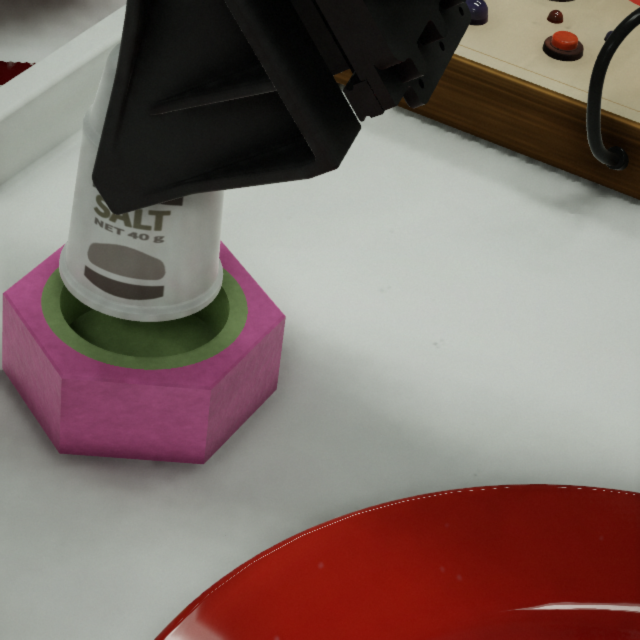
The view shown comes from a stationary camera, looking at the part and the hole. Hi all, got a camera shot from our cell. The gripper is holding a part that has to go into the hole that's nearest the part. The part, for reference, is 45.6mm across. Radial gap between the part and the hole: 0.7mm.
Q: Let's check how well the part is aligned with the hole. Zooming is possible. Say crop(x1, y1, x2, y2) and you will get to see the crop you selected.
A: crop(0, 140, 310, 450)
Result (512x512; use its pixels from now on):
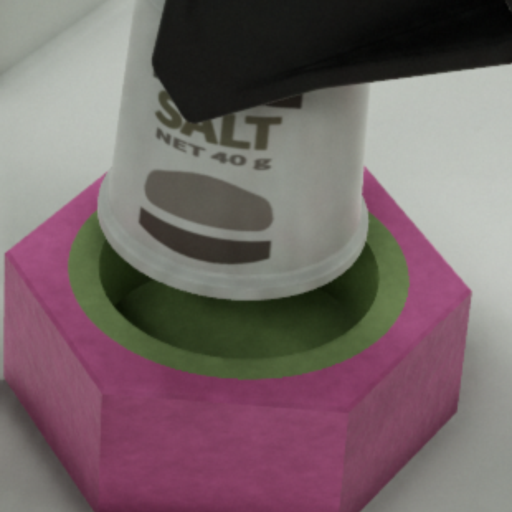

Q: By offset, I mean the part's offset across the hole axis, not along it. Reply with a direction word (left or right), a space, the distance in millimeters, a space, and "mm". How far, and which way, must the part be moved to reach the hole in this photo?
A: right 2 mm

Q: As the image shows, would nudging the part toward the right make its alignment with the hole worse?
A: No

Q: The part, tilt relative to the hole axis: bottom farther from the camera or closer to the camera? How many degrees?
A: Closer, 1.0 degrees

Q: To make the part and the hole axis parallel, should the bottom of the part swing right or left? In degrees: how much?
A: Right, 2.0 degrees

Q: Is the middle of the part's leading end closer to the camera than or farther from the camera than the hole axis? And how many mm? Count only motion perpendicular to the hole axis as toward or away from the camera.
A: Farther, 8 mm

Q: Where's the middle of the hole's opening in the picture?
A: (239, 269)

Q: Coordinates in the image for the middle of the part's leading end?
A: (233, 219)

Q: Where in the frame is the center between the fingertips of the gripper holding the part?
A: (215, 31)

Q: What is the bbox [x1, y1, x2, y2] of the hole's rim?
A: [98, 186, 379, 358]

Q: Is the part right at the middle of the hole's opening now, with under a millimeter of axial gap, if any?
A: No

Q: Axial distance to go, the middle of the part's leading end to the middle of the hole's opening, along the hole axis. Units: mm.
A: 4 mm

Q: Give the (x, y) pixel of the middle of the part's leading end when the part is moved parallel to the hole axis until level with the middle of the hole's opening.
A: (231, 238)

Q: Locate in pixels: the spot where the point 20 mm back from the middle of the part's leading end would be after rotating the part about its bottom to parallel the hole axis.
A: (239, 122)

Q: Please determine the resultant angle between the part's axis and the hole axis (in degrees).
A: 2.2 degrees
